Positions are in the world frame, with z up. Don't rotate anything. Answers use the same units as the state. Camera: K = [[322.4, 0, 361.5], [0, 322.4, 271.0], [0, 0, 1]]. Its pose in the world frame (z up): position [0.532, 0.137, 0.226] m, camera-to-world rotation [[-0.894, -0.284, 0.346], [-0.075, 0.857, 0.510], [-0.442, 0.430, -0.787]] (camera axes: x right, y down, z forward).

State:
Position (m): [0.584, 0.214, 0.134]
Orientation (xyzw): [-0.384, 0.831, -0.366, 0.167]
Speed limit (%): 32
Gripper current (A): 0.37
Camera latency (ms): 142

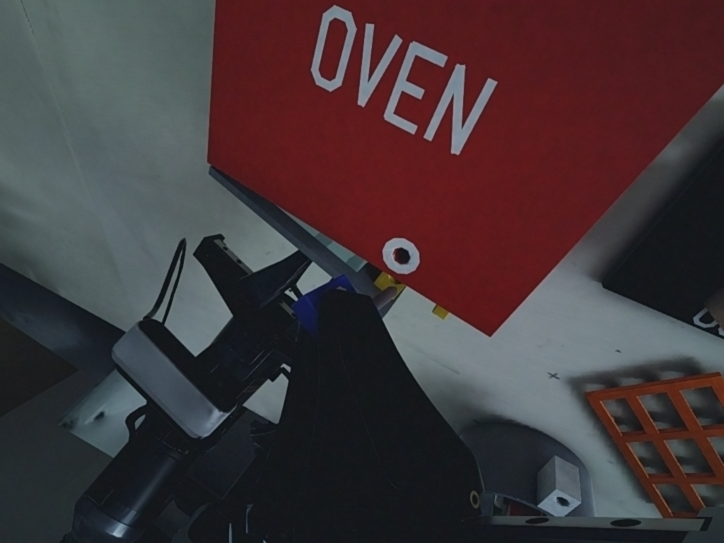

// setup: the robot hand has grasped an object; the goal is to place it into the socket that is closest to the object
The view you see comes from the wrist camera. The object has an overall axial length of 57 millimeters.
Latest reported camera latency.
142 ms

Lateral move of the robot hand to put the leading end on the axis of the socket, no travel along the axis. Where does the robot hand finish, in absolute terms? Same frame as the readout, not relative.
[0.588, 0.203, 0.134]

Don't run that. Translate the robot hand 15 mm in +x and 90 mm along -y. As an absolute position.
[0.599, 0.124, 0.134]
